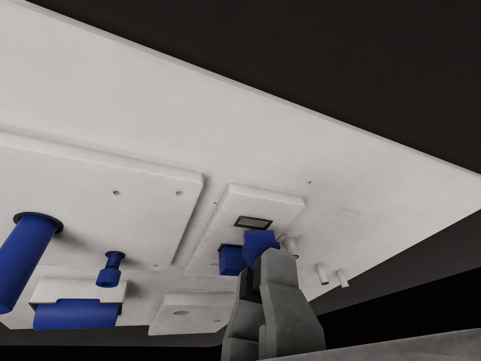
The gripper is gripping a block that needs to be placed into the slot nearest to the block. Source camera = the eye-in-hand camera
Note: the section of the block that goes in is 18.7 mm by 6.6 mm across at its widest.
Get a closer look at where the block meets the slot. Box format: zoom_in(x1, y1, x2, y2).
zoom_in(200, 180, 300, 280)
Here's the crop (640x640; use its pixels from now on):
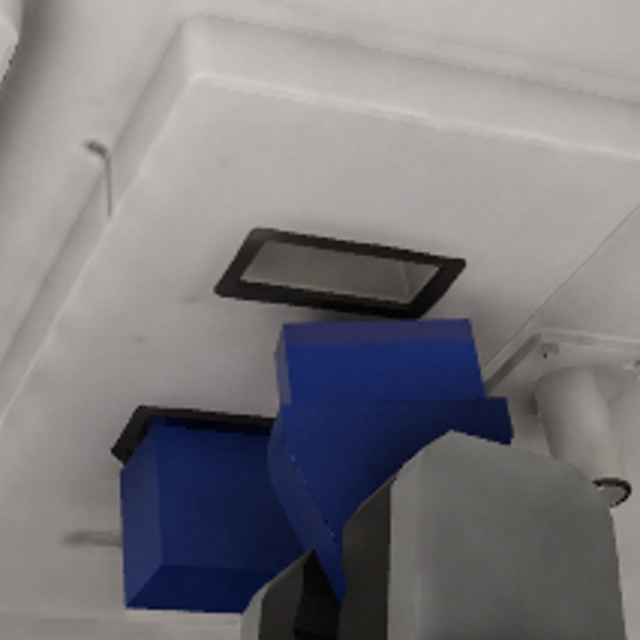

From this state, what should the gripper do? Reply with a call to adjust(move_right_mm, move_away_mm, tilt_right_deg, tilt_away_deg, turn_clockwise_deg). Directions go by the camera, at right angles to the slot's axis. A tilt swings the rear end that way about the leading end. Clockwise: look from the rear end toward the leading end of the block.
adjust(-1.9, -1.0, 1, -3, 16)

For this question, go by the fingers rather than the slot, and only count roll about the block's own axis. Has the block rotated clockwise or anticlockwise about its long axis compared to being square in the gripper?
anticlockwise

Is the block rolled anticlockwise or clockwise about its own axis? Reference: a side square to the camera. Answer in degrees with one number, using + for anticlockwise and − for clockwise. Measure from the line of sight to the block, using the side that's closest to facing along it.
-15
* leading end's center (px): (371, 336)
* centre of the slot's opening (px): (342, 277)
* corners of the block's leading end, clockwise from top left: (282, 323), (470, 318), (454, 349), (274, 354)
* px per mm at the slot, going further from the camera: 5.3
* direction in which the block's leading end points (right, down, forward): [-0.09, -0.76, 0.64]
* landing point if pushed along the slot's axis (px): (360, 279)
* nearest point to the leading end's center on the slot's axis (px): (352, 335)
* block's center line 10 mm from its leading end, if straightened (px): (388, 430)
